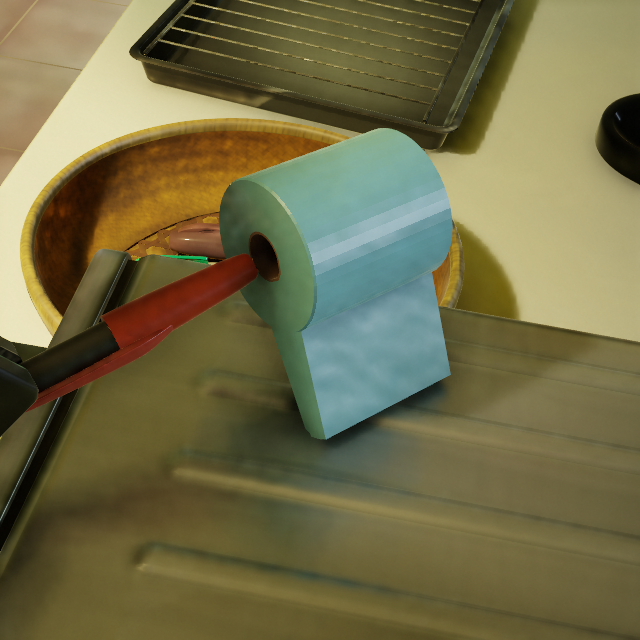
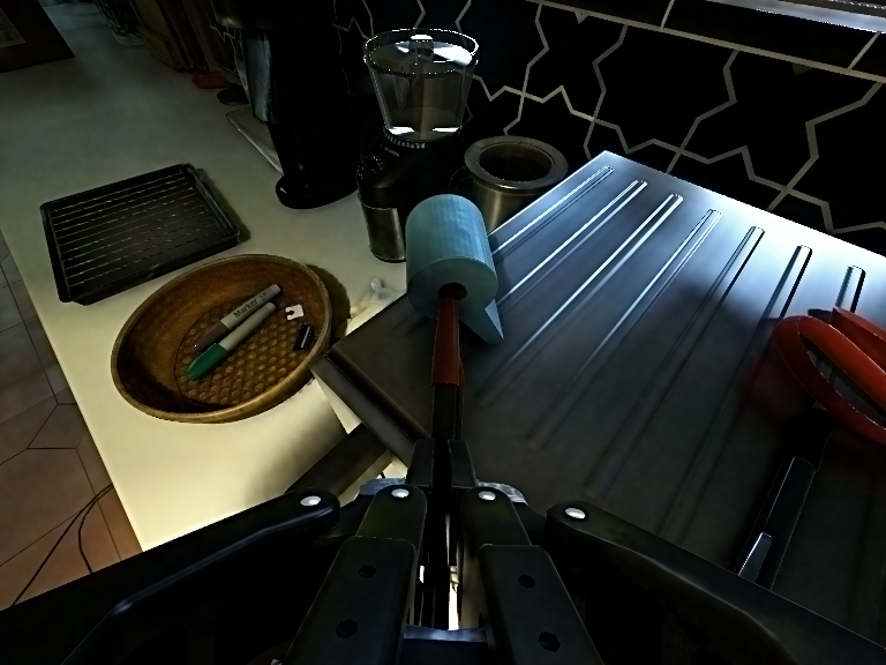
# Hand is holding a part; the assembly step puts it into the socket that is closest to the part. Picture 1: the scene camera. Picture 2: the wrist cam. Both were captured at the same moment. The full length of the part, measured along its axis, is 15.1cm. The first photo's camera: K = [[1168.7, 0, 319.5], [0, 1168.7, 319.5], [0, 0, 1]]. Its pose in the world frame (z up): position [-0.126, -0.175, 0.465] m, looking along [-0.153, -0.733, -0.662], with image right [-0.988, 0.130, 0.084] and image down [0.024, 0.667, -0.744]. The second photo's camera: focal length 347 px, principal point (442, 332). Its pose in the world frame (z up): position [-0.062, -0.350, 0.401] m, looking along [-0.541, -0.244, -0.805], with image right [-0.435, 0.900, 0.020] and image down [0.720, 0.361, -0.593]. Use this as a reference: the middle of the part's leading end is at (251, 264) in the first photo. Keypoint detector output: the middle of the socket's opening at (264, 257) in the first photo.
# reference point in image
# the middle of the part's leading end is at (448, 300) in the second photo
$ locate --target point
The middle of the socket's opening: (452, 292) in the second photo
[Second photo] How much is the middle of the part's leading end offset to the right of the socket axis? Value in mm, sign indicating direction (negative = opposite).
-2.0

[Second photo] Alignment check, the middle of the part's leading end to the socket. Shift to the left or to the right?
Right

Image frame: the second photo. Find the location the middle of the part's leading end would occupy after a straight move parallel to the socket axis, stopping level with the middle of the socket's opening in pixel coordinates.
(448, 296)

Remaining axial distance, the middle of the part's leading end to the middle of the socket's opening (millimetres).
2.3 mm

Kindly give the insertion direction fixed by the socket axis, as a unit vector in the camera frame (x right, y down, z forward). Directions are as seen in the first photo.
[0.79, -0.36, 0.50]

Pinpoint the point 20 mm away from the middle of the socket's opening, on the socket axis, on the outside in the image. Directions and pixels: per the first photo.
(193, 286)

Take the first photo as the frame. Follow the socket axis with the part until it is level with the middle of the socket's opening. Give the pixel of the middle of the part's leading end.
(259, 261)

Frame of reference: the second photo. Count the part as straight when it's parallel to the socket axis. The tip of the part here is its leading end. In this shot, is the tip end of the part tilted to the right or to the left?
It's tilted to the right.

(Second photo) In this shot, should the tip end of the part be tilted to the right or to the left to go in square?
It should be tilted to the left.

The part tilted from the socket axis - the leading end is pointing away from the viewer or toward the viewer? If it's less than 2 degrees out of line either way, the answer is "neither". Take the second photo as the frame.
Toward

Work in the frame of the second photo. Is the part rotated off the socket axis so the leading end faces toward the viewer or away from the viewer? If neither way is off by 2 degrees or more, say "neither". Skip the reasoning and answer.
Toward

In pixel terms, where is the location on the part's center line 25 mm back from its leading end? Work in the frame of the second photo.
(446, 356)

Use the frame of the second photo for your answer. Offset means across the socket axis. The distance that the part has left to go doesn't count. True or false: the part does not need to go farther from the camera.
True

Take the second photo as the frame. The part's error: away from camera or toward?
Away from the camera.

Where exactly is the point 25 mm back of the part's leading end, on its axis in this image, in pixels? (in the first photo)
(158, 313)

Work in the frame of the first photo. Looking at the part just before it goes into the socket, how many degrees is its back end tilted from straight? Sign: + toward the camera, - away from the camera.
-15°
